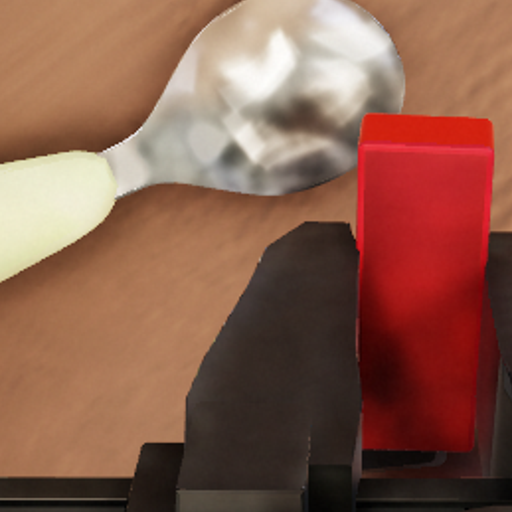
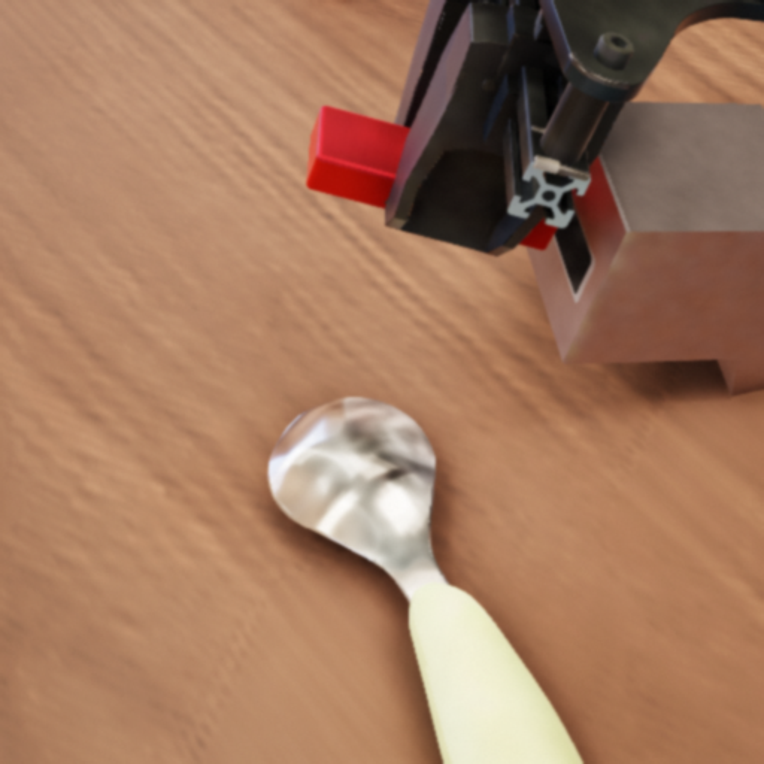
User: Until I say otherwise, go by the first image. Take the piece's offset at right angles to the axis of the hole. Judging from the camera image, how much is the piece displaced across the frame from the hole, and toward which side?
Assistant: 6.0 mm toward the right
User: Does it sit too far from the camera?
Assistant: No.
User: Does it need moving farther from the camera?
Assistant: Yes.
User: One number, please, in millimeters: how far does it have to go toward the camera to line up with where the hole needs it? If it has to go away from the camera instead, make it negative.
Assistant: -3.4 mm
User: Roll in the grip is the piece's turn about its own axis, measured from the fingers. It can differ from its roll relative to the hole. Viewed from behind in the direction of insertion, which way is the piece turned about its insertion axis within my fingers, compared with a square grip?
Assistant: Clockwise
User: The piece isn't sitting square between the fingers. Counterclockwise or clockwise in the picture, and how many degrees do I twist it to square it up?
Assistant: Counterclockwise, 2°
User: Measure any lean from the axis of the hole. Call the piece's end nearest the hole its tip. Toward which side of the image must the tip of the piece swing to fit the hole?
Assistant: Right
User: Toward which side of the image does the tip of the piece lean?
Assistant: Left
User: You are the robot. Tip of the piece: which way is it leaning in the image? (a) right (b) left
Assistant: b
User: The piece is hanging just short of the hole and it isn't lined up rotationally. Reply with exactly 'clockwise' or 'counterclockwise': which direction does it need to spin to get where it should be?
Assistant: clockwise
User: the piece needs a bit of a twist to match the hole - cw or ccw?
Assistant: cw
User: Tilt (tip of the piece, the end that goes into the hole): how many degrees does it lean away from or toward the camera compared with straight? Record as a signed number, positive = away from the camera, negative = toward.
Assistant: 10°
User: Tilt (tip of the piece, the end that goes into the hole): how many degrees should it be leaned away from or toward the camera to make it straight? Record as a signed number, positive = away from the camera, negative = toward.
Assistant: -10°
